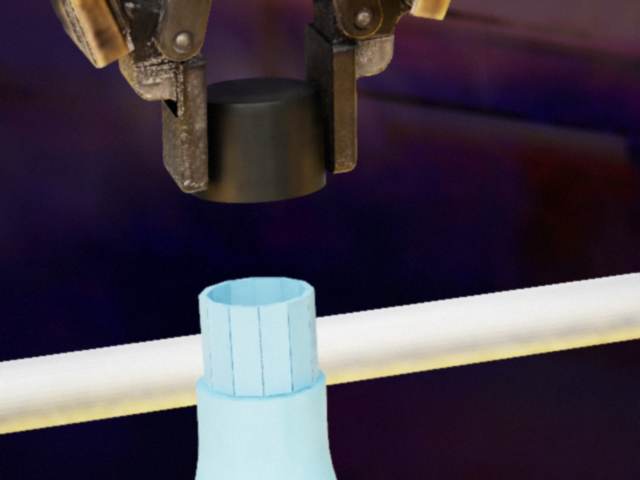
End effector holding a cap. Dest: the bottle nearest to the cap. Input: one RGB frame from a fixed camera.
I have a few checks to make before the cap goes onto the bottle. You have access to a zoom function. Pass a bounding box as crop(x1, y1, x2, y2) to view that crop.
crop(80, 0, 460, 380)
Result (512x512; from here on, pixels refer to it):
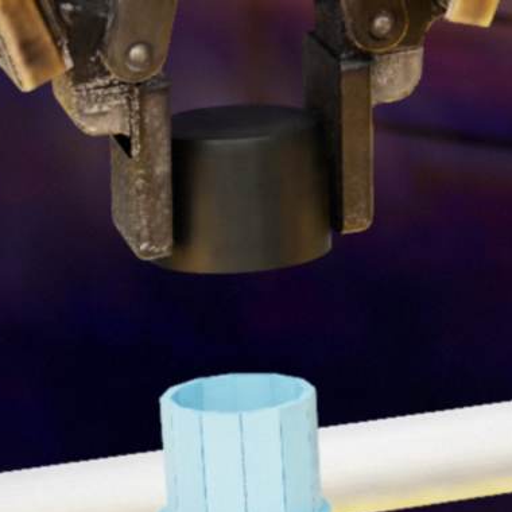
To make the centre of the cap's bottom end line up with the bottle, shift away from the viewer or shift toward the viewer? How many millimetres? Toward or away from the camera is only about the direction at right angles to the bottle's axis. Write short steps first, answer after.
Bottom at (240, 251), bottle at (237, 393)
Gap along the axis ≈ 28.8 mm
Pushed straight on, it lands at (248, 387)
Its miss has a component of 4.9 px away from the viewer
Scale that way ≈ 1.28 px/mm
Offset = 4.9 / 1.28 = 3.8 mm
Answer: Toward, 3.8 mm
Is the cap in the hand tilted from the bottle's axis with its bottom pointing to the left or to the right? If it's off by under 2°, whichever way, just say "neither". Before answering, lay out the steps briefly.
Bottom at (240, 251)
20 mm back along its center line: (233, 156)
If it were straight, that would be at (234, 156)
The difference has a component of 1.0 px to the left
At about 4.92 px/mm, that's 1.0 / 4.92 = 0.2 mm
Its tail end leans asin(0.2 / 20) = 1° that way, so its bottom points to the right
Answer: neither
